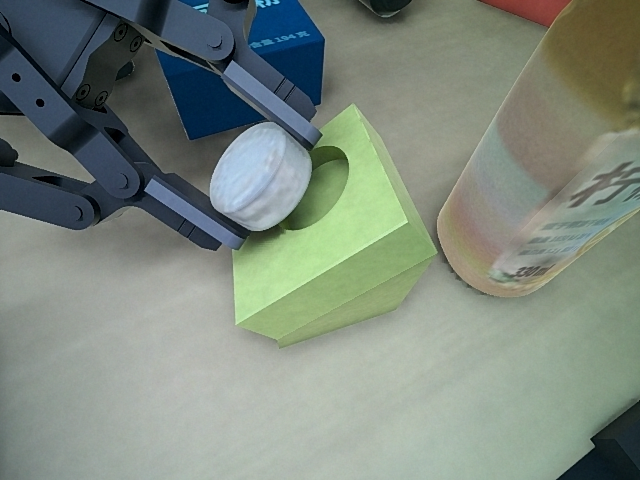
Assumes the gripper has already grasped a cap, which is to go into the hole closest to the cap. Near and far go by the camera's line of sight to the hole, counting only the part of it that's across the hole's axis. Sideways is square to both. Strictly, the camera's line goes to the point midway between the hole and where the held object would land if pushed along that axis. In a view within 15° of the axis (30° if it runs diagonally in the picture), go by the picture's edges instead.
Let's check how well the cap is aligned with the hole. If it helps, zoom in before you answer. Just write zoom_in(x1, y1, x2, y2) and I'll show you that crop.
zoom_in(200, 110, 400, 310)
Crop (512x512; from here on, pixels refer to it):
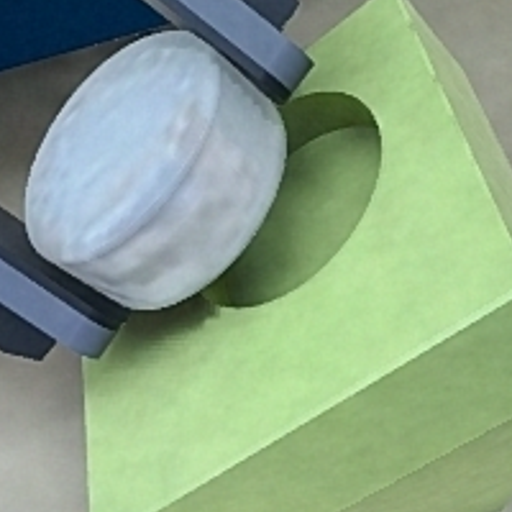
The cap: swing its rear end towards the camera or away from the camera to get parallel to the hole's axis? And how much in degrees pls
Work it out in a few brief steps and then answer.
Leading end at [189, 199]
10 mm back along its center line: [143, 164]
If it were straight, that would be at [143, 164]
The difference has a component of 0.3 px towards the camera
At about 3.39 px/mm, that's 0.3 / 3.39 = 0.1 mm
Its rear end leans asin(0.1 / 10) = 1° that way, so its leading end points away from the camera
=> away, 1°
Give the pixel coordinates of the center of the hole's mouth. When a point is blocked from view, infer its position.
[277, 196]
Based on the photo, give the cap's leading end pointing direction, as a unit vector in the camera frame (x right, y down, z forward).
[0.59, 0.42, 0.69]
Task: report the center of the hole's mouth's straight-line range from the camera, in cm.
15.4 cm
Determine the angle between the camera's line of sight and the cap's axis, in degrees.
57°
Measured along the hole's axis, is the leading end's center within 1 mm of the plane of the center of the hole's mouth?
no
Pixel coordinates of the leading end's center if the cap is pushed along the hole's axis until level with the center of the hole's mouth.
[238, 236]
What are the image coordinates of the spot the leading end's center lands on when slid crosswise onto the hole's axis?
[230, 156]
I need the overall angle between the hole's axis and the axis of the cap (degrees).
1°
